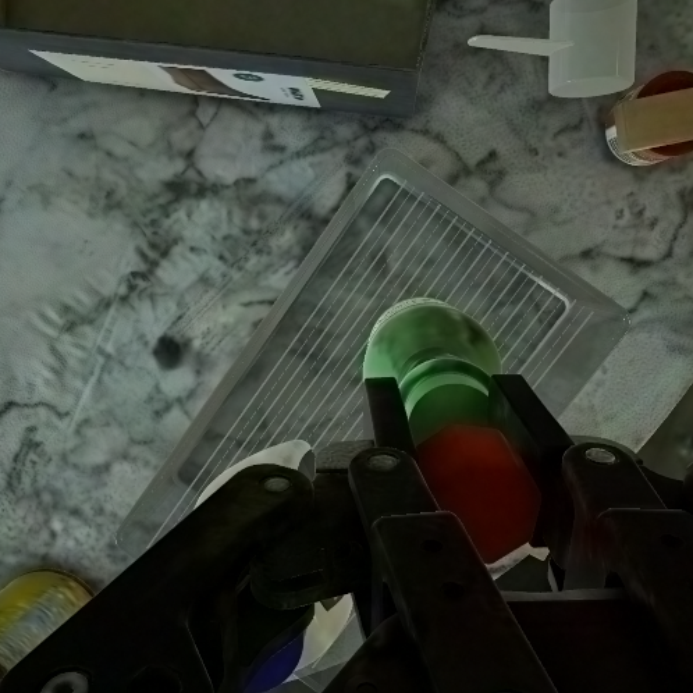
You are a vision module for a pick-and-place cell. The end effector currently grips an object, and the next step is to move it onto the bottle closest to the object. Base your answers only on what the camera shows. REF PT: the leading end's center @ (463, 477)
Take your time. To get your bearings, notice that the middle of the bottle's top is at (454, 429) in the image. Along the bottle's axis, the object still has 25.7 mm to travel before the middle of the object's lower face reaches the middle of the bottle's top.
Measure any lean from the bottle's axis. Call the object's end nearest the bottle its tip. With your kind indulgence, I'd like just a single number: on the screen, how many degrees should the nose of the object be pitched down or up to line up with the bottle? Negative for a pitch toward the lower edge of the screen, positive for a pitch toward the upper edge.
-15°

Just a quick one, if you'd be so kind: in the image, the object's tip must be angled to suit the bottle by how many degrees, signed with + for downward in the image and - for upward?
+15°

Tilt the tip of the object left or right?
Right

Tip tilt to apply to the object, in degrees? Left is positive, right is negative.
-7°

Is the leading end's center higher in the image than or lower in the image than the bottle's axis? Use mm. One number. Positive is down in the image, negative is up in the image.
4

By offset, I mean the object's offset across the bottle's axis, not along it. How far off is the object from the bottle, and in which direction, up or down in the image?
4 mm down

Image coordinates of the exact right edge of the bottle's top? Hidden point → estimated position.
(503, 430)

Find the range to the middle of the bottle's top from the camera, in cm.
17.4 cm

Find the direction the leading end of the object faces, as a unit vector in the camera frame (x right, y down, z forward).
[-0.01, -0.39, 0.92]

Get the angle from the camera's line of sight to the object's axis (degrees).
34 degrees

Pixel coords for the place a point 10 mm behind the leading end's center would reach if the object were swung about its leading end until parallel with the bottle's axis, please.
(469, 492)
